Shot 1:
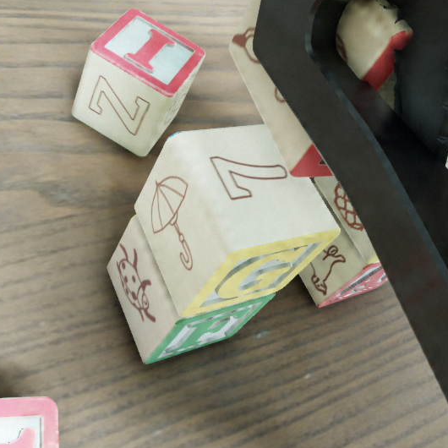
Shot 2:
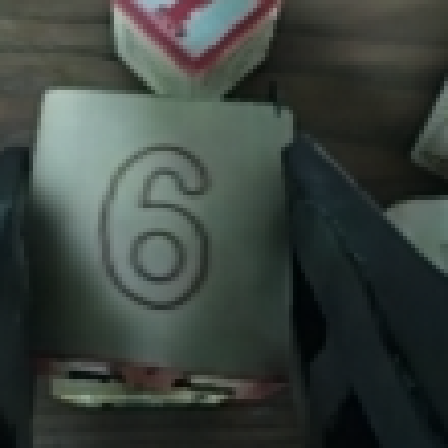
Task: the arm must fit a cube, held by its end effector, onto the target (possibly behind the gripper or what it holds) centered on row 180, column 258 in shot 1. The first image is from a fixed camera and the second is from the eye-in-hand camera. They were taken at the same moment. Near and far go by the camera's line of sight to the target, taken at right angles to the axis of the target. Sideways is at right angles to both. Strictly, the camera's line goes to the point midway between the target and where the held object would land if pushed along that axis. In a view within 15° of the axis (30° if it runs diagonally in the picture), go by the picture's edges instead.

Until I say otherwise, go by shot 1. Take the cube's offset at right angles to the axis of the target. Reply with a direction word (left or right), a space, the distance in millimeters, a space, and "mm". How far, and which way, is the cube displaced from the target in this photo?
right 1.5 mm
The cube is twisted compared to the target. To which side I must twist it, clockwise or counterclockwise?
Counterclockwise
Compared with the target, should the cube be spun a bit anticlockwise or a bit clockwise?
anticlockwise
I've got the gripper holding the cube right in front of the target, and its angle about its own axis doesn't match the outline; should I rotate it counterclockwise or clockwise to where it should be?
Rotate it 6° counterclockwise.
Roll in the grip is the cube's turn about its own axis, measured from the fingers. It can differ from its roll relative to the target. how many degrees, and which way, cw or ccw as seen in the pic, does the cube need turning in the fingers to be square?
8° ccw
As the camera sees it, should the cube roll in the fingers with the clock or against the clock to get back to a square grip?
against the clock
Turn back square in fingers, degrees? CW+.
-8°
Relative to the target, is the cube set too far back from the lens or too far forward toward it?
Too far back from the lens, 1.7 mm.
